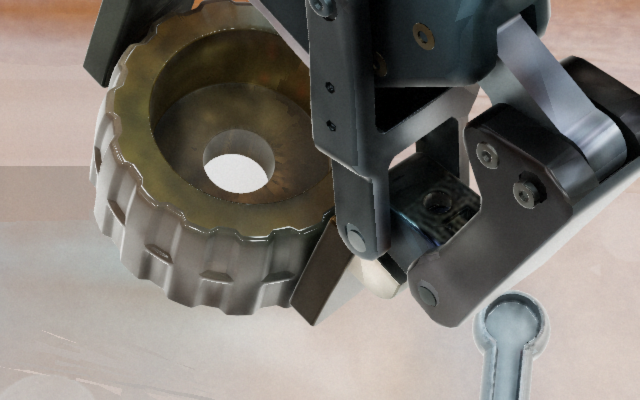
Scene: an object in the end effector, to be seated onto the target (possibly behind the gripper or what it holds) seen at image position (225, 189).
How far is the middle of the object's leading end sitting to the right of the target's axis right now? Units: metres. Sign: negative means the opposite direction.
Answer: 0.002

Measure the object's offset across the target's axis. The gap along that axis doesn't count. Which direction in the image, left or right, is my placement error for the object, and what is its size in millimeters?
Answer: Right, 2 mm

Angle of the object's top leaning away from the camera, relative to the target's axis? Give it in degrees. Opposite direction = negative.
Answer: 3.2

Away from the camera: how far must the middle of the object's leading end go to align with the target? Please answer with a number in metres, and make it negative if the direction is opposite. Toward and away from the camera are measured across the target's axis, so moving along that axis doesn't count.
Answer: 0.002

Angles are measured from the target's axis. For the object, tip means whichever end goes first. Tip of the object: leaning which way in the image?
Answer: Left

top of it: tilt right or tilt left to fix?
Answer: left
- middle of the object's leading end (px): [233, 187]
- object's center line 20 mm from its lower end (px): [243, 142]
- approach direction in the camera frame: [-0.04, 0.41, 0.91]
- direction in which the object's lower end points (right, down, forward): [-0.13, 0.46, 0.88]
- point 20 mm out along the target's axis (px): [226, 149]
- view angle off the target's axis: 24.7°
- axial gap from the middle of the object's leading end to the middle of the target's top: 0.006 m
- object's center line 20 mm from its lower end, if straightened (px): [234, 146]
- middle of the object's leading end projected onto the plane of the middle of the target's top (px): [232, 198]
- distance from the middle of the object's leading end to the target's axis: 0.003 m
